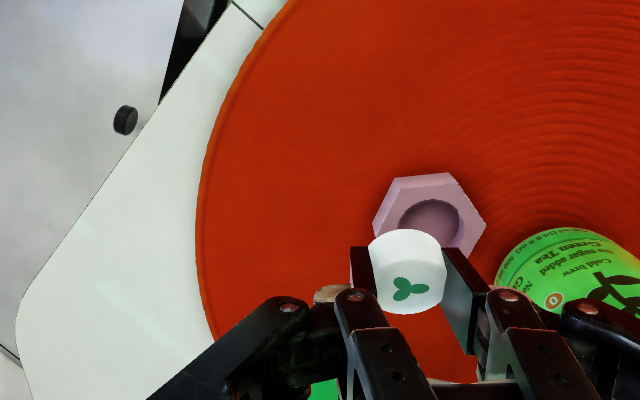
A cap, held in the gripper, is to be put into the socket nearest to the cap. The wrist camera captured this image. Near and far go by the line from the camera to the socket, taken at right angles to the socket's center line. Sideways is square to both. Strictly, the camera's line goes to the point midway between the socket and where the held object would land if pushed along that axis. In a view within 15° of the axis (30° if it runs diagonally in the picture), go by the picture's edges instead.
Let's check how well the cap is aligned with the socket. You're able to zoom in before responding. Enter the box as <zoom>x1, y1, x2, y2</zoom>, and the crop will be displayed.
<zoom>300, 120, 520, 340</zoom>
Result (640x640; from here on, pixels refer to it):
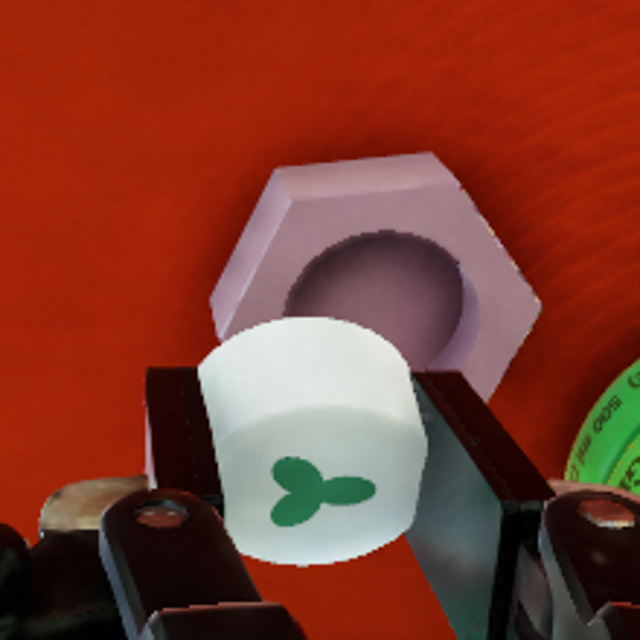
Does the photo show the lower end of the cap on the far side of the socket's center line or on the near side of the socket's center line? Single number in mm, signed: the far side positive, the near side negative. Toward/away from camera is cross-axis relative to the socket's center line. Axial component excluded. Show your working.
Leading end at [297, 399], socket at [380, 323]
Gap along the axis ≈ 39.5 mm
Pushed straight in, it lands at [263, 295]
Its miss has a component of 71.1 px to the near side
Scale that way ≈ 5.66 px/mm
Offset = 71.1 / 5.66 = 12.6 mm
So: -12.6
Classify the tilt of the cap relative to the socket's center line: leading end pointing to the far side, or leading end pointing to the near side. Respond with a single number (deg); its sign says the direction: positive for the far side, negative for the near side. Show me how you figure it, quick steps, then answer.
If it were straight, the cap would be seen about 27° from end-on
It's seen about 45° from end-on
Its back end leans 45 - 27 = 18° to the far side, so its leading end points to the near side
So: -18
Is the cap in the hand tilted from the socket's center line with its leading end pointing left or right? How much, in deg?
7° right
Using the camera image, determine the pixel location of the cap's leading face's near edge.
[255, 322]
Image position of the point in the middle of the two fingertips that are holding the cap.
[302, 440]
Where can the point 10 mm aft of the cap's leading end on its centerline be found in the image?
[307, 454]
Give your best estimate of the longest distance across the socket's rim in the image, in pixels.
199
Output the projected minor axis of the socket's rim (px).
179
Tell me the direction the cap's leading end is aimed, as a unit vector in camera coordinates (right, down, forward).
[0.01, -0.60, 0.80]
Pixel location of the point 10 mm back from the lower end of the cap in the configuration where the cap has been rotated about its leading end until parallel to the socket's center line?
[308, 433]
